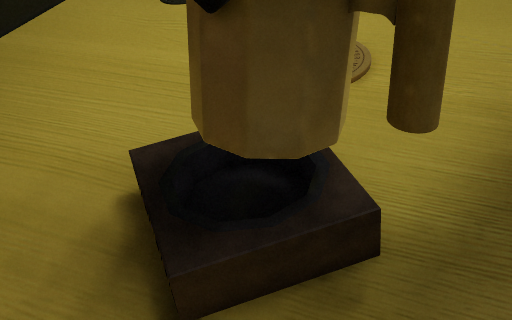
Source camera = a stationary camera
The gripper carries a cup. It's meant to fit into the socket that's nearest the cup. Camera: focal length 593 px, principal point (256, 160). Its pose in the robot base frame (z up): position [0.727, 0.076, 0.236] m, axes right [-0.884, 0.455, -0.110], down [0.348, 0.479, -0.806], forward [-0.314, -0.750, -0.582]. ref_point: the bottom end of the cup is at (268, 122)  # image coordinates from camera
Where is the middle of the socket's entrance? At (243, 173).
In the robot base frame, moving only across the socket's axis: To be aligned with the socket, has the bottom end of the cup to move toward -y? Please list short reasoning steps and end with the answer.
Move to the right ≈ -17.4 mm, along [-0.92, 0.39, 0.00]
Move further from the camera ≈ 4.2 mm, along [-0.39, -0.92, 0.00]
y: -17.4 × 0.39 + 4.2 × -0.92 = -10.6 mm
=> yes
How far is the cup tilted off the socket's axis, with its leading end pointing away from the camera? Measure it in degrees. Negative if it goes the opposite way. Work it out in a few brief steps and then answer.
Leading end at (268, 122)
50 mm back along its center line: (272, 31)
If it were straight, that would be at (258, 34)
The difference has a component of 2.7 px further from the camera
At about 0.85 px/mm, that's 2.7 / 0.85 = 3.2 mm
Its rear end leans asin(3.2 / 50) = 4° that way, so its leading end points nearer to the camera
=> -4
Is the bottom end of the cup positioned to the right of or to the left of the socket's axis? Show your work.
Leading end at (268, 122), socket at (243, 173)
Gap along the axis ≈ 34.6 mm
Pushed straight in, it lands at (274, 173)
Its miss has a component of 30.7 px to the right
Scale that way ≈ 1.76 px/mm
Offset = 30.7 / 1.76 = 17.4 mm
=> right
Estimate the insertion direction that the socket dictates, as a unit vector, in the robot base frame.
[0.00, 0.00, -1.00]
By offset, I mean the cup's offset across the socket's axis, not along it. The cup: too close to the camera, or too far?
Too close
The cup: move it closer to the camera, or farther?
Farther
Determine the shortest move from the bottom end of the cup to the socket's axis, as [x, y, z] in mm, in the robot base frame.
[14.4, -10.6, 0.0]
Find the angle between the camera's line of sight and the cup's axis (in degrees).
62
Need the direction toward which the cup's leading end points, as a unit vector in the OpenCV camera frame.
[-0.03, 0.85, 0.52]
